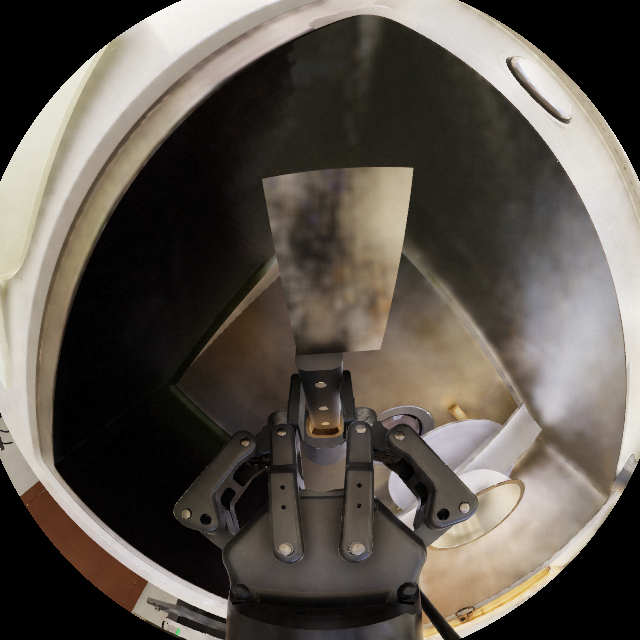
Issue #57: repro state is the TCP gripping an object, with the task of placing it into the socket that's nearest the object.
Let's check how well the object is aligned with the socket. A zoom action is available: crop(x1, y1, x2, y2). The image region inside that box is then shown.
crop(270, 330, 400, 460)
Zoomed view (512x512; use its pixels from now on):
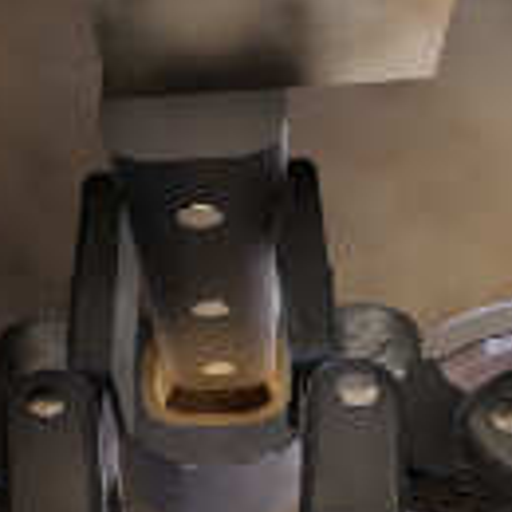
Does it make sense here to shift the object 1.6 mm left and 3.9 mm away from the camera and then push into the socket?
Not yet. That move goes the wrong way. Swing the object's back end 14° away from the camera, pivoting on its leading end. Move the object 1.6 mm left and 3.9 mm toward the camera. Then guide it straight in.
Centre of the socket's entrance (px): (215, 373)
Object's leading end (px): (220, 350)
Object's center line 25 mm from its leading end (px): (215, 317)
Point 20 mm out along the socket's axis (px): (211, 330)
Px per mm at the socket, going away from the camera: 3.4
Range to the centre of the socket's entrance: 24.1 cm
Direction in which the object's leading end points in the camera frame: [0.06, 0.66, 0.75]
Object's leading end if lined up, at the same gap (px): (214, 364)
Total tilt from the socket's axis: 14°
